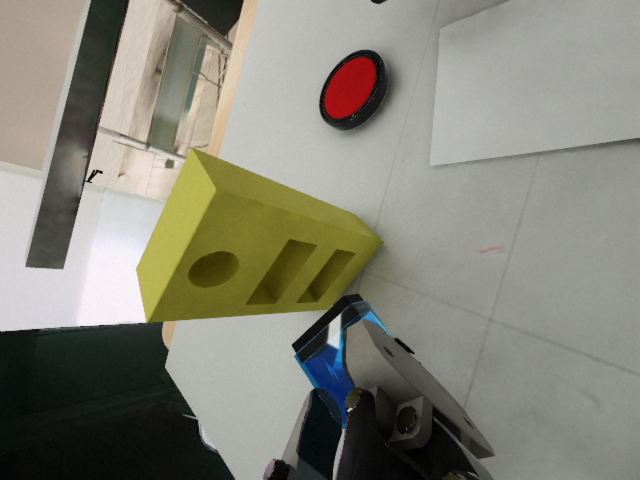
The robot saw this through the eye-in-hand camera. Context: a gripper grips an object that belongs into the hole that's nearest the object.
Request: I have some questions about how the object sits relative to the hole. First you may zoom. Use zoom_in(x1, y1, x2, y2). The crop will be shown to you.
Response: zoom_in(180, 190, 370, 380)
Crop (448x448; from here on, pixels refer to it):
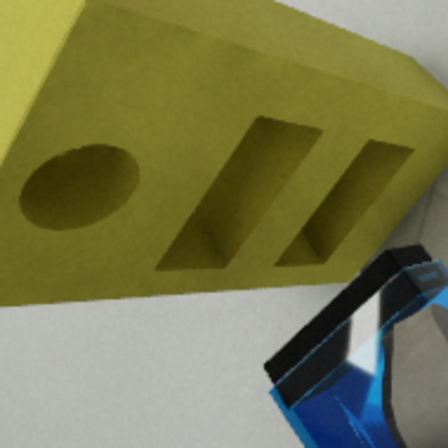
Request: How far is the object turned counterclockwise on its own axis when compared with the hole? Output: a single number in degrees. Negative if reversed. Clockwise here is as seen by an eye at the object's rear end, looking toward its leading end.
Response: -2
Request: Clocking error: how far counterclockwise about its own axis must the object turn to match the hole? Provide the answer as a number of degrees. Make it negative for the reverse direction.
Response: +2
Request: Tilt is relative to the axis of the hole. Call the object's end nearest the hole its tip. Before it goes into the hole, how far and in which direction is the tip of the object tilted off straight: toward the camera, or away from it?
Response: 10° toward the camera
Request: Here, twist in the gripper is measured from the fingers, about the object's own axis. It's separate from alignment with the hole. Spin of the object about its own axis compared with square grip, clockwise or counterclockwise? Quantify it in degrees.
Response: clockwise, 2 degrees
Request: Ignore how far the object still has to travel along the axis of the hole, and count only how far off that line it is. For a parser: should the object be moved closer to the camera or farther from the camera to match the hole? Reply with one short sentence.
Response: It should be moved closer to the camera.
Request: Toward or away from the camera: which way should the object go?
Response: Toward the camera
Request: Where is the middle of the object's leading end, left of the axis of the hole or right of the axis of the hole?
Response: right
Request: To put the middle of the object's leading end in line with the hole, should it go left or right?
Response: left
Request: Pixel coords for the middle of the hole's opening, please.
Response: (239, 200)
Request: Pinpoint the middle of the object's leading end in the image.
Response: (339, 302)
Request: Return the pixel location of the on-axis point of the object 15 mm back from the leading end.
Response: (374, 356)
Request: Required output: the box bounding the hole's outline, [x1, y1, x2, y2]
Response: [153, 115, 325, 270]
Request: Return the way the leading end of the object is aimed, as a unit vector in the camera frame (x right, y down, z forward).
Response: [-0.55, -0.72, 0.43]
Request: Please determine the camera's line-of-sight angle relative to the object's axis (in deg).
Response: 78 degrees
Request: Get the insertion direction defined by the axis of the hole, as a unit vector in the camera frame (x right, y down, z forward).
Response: [-0.53, -0.62, 0.58]
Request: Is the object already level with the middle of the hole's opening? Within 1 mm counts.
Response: no
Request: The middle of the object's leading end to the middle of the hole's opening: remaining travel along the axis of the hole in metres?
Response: 0.0329 m
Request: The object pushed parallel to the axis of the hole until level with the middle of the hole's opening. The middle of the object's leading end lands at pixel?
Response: (275, 208)
